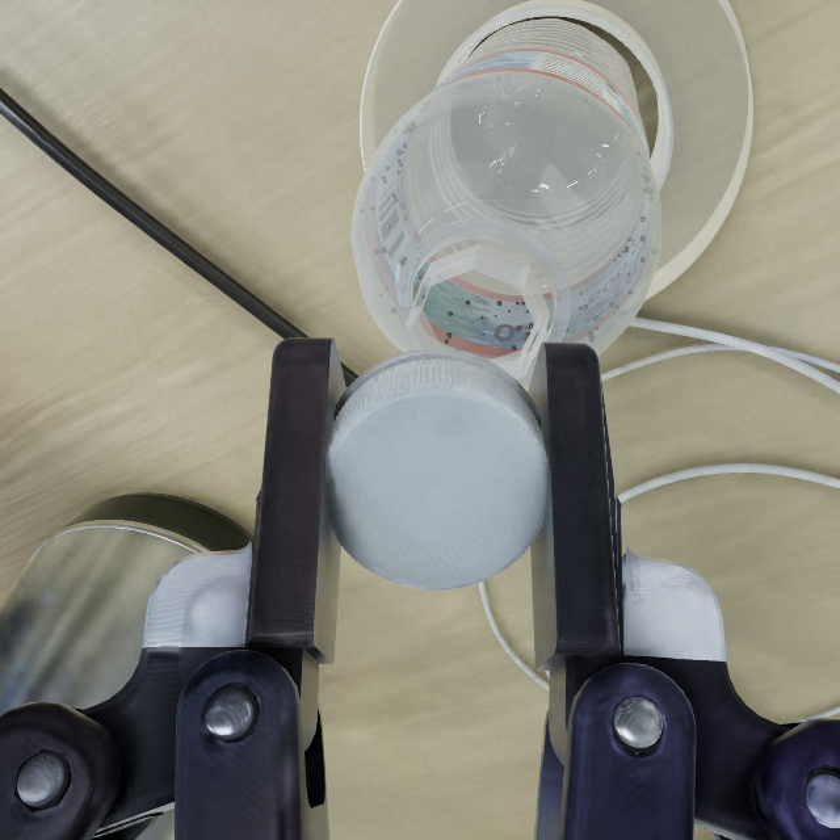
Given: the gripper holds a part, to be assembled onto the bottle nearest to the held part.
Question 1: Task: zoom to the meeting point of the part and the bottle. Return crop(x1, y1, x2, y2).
crop(250, 190, 770, 710)
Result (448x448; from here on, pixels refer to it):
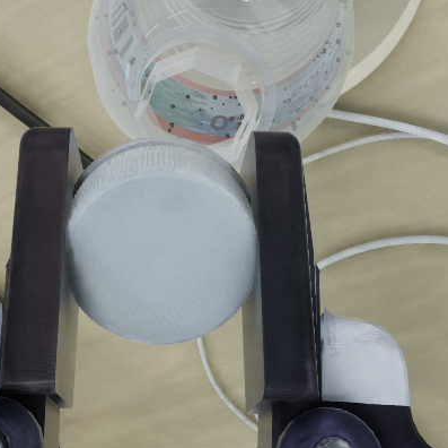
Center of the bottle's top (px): (193, 119)
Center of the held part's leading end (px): (160, 226)
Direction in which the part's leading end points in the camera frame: [0.02, -0.37, 0.93]
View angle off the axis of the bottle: 25 deg
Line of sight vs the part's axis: 24 deg
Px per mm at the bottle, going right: 5.2
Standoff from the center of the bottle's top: 34.6 mm
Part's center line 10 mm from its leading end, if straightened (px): (147, 264)
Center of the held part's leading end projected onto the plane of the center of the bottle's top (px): (190, 130)
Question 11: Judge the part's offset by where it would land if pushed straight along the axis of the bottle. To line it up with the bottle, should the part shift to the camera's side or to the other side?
the camera's side
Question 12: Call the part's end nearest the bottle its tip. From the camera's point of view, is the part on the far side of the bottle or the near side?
The far side
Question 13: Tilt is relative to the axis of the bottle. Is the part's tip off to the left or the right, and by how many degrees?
The left, 7°
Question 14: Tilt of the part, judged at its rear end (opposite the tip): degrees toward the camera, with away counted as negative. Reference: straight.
11°
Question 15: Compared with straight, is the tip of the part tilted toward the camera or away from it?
The tip is tilted 11° away from the camera.
